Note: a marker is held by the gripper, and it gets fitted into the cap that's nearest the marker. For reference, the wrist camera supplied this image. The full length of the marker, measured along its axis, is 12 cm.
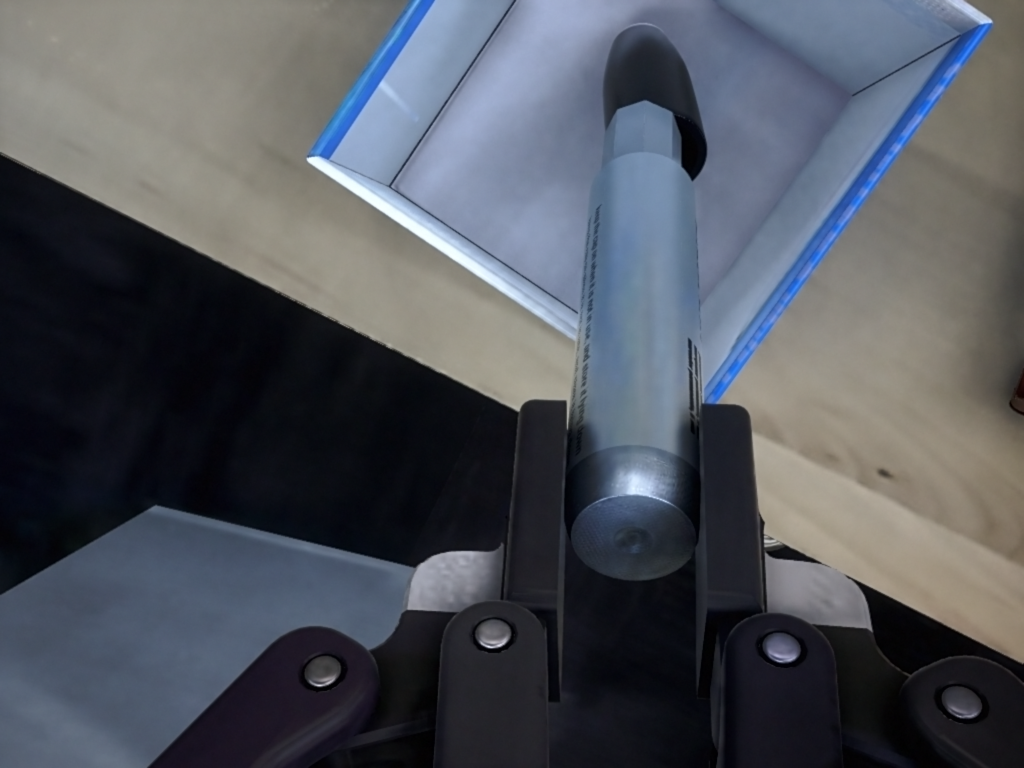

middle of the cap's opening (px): [657, 156]
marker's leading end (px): [642, 135]
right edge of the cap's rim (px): [698, 148]
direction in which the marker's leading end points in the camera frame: [0.10, -0.64, 0.76]
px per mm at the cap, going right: 4.5
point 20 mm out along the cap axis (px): [666, 208]
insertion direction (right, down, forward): [0.00, -0.69, 0.72]
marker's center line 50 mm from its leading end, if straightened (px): [664, 280]
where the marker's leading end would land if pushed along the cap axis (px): [641, 125]
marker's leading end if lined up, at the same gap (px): [659, 165]

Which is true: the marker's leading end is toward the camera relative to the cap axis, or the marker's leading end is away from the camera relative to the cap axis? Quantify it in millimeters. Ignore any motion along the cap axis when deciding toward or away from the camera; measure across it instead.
toward, 8.5 mm

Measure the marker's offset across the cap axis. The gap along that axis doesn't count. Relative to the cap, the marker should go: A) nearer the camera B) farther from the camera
B

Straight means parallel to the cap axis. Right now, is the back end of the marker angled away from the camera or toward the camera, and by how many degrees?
Toward the camera, 5 degrees

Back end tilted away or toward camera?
toward

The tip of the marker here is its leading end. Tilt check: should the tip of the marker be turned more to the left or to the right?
left

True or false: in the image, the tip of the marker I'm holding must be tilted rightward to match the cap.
False
